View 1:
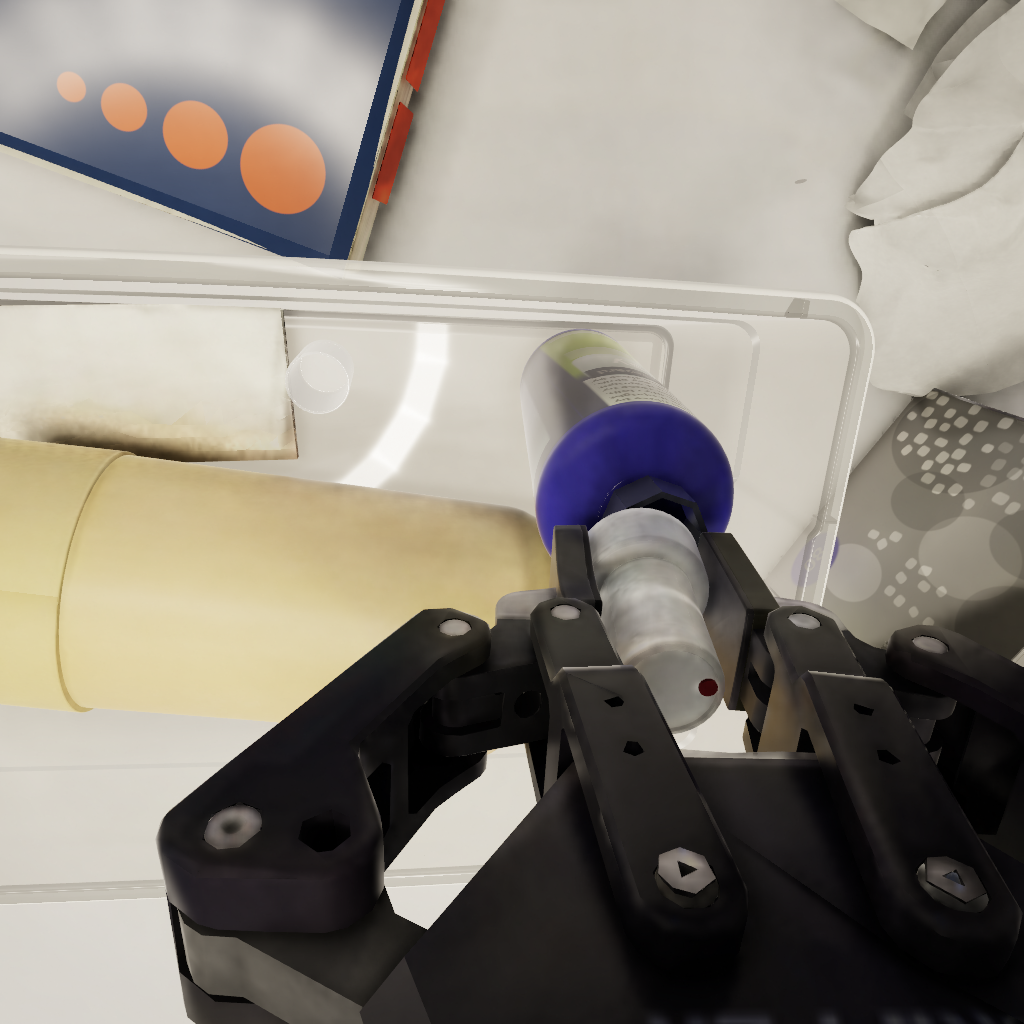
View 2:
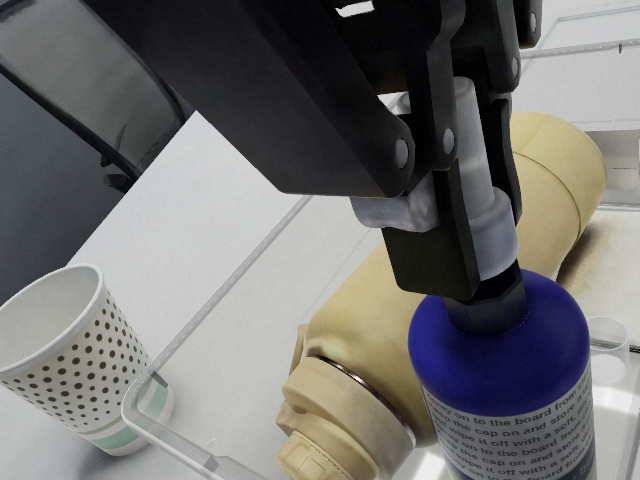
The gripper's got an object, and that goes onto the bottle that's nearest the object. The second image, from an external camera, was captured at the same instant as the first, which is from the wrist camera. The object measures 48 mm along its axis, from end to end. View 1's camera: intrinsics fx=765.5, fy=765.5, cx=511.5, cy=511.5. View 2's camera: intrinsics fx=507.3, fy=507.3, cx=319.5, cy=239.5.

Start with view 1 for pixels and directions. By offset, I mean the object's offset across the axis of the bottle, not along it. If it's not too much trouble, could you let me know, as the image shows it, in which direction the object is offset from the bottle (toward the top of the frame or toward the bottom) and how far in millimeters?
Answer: Toward the bottom of the frame, 5 mm
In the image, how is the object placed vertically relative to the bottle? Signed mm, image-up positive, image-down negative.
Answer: -5 mm
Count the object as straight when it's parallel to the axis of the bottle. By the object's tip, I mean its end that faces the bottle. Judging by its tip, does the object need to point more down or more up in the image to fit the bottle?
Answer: down
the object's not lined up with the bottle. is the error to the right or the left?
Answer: to the left
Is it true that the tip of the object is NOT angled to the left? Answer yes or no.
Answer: yes
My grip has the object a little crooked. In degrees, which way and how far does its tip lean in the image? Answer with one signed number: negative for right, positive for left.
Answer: -6°
